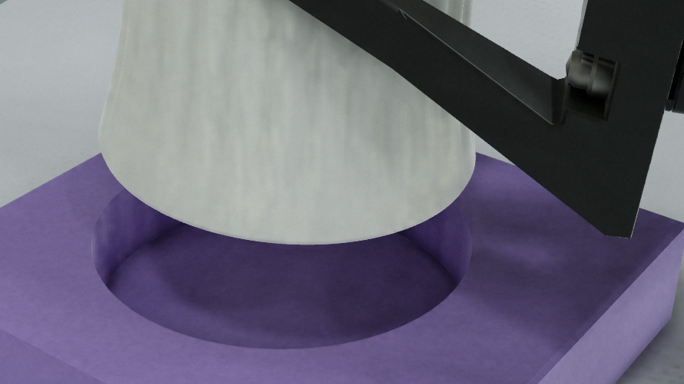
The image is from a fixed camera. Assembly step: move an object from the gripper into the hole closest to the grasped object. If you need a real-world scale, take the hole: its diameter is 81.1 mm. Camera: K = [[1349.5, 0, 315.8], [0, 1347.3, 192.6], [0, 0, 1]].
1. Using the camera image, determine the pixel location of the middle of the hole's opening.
(282, 233)
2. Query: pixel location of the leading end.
(287, 142)
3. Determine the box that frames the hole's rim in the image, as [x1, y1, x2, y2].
[91, 144, 471, 348]
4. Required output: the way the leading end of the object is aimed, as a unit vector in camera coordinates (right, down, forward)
[-0.08, 0.84, 0.53]
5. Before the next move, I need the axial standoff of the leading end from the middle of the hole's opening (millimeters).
20
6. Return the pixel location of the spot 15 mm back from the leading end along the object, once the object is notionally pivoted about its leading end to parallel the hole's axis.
(287, 77)
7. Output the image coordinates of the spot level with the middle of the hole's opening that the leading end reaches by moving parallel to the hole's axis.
(287, 223)
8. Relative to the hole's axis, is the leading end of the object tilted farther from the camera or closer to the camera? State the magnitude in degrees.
1° farther
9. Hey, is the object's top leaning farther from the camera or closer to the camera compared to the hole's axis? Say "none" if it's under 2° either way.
none
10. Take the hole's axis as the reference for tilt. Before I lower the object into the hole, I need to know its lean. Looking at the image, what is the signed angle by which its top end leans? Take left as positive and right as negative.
-4°
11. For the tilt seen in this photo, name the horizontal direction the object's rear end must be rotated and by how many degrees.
Left, 4°
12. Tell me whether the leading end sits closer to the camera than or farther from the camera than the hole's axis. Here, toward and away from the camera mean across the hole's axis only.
farther
